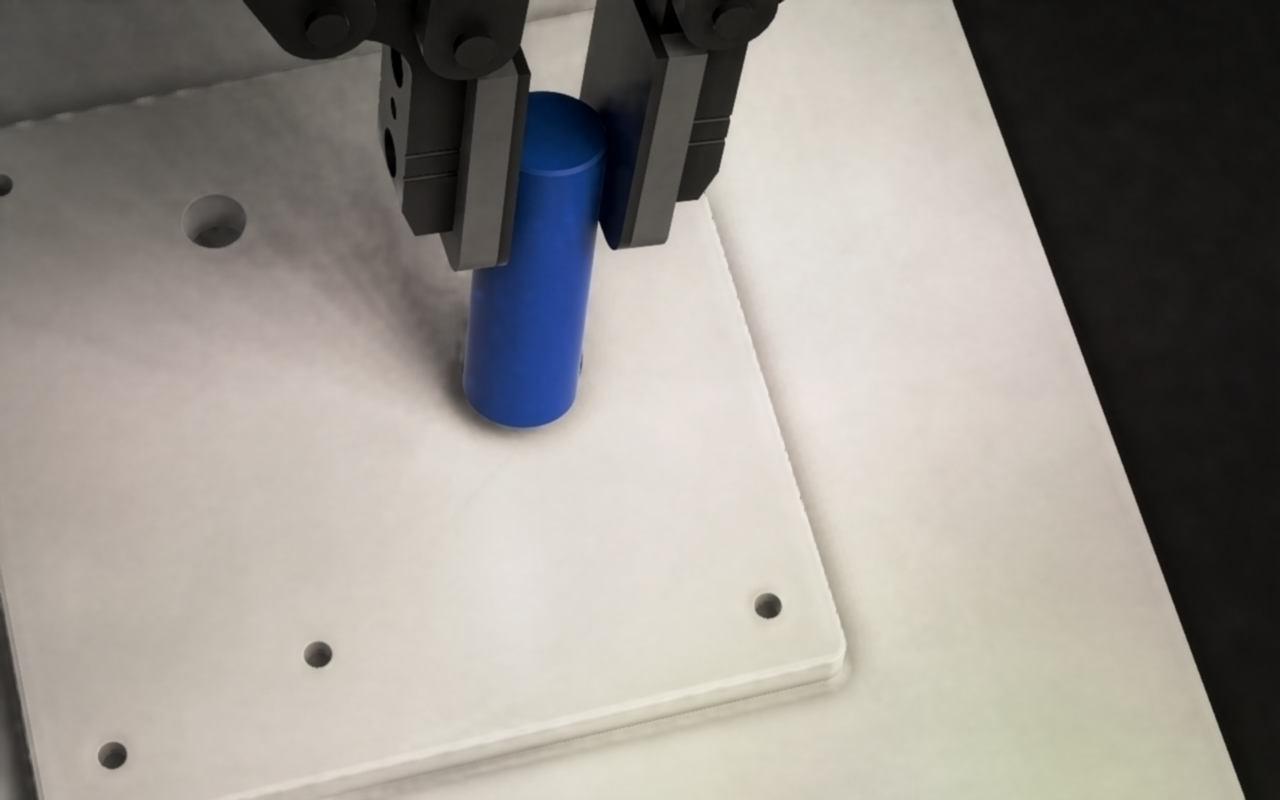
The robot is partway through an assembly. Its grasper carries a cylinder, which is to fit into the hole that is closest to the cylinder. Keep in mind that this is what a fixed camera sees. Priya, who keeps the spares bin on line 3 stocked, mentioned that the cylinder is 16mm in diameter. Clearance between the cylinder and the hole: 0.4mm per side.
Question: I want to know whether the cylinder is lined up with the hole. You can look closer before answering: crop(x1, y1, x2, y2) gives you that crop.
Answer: crop(320, 140, 830, 650)
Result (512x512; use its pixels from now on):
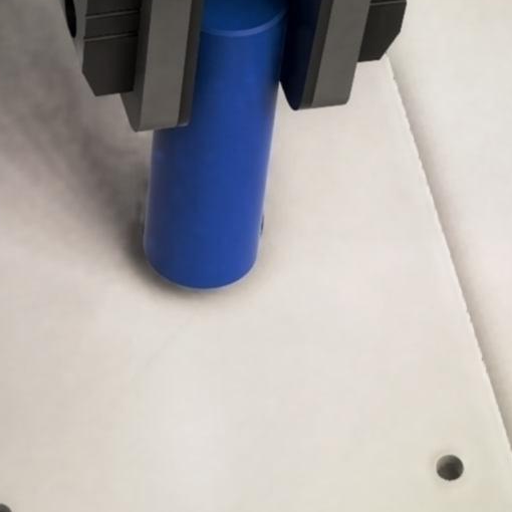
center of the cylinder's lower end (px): (200, 248)
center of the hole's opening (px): (201, 218)
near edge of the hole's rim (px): (201, 272)
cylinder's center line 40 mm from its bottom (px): (222, 41)
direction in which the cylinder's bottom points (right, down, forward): [-0.10, 0.67, 0.73]
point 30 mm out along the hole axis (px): (202, 113)
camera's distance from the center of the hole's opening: 43.9 cm
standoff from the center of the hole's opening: 2.5 mm
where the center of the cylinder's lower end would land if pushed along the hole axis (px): (200, 256)
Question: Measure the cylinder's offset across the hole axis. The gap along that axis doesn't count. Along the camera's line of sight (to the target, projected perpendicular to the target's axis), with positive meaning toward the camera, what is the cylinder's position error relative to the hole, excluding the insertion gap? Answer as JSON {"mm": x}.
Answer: {"mm": 6.1}
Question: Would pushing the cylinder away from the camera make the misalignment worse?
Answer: No
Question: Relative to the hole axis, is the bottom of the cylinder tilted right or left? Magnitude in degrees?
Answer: left, 4°
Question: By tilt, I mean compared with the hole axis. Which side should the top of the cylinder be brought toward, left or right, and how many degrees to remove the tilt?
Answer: Left, 4°
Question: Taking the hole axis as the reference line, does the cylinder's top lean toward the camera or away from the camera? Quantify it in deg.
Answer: away, 15°
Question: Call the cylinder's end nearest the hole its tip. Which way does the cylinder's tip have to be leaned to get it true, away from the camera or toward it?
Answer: Away
